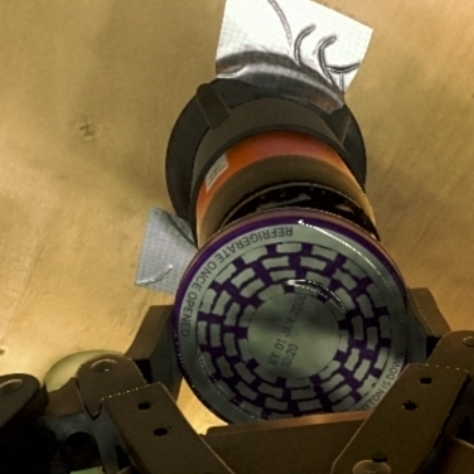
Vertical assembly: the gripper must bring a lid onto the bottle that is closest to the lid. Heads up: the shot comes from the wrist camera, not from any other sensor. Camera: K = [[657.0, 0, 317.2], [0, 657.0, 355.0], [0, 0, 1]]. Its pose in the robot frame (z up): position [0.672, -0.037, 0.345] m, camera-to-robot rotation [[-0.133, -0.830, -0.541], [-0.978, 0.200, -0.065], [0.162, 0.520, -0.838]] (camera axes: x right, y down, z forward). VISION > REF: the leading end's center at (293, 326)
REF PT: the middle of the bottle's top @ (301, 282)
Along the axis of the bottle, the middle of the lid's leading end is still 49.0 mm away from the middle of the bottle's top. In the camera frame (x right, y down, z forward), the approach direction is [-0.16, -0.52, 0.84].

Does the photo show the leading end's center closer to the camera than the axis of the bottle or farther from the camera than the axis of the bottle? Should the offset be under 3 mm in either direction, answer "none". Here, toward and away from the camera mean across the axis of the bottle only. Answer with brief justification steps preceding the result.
Leading end at (293, 326), bottle at (301, 282)
Gap along the axis ≈ 49.0 mm
Pushed straight on, it lands at (274, 258)
Its miss has a component of 30.9 px closer to the camera
Scale that way ≈ 2.61 px/mm
Offset = 30.9 / 2.61 = 11.8 mm
Final answer: closer

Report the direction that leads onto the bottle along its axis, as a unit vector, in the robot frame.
[0.00, 0.00, -1.00]

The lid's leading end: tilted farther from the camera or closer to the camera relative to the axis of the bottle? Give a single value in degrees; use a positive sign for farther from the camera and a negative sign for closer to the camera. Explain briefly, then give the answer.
If it were straight, the lid would be seen about 30° from end-on
It's seen about 21° from end-on
Its back end leans 30 - 21 = 9° closer to the camera, so its leading end points farther from the camera
Final answer: 9

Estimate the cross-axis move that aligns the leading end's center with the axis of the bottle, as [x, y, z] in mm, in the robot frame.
[-11.1, -7.8, 0.0]

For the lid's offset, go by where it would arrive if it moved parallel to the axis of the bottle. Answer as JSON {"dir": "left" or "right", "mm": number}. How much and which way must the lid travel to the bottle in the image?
{"dir": "right", "mm": 6.5}

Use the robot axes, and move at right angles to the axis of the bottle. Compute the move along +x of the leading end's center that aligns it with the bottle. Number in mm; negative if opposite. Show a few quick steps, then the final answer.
Move right ≈ 6.5 mm, along [0.11, -0.99, 0.00]
Move farther from the camera ≈ 11.9 mm, along [-0.99, -0.11, 0.00]
x: 6.5 × 0.11 + 11.9 × -0.99 = -11.1 mm
Final answer: -11.1

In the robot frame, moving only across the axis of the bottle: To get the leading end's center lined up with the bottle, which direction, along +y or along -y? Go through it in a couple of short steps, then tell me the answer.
Move right ≈ 6.5 mm, along [0.11, -0.99, 0.00]
Move farther from the camera ≈ 11.9 mm, along [-0.99, -0.11, 0.00]
y: 6.5 × -0.99 + 11.9 × -0.11 = -7.7 mm
Final answer: -y

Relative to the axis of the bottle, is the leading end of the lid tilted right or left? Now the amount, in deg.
4° right

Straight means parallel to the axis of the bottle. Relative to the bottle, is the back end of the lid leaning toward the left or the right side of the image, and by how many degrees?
Toward the left side, 4 degrees

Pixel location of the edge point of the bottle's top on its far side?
(321, 351)

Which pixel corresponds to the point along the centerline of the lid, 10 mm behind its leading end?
(293, 340)

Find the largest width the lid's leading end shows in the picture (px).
238

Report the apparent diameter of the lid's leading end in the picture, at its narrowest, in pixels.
222

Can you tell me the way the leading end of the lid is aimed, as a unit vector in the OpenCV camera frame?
[-0.04, -0.40, 0.92]

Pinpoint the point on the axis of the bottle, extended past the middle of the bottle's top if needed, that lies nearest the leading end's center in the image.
(325, 353)

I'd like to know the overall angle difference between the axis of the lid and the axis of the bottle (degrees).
11
